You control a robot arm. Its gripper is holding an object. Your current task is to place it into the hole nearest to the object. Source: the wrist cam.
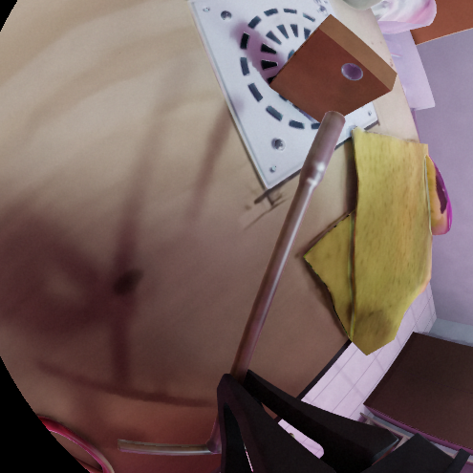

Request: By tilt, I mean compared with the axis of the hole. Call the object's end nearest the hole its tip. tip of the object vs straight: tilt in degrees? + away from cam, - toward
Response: -8.8°
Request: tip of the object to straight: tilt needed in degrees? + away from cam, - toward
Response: +8.8°
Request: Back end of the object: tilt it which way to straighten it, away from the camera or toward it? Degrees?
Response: Toward the camera, 8.8°
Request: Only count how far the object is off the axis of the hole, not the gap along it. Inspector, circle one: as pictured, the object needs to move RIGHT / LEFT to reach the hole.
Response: Left
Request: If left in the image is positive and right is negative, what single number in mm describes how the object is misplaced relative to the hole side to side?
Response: -2.4 mm
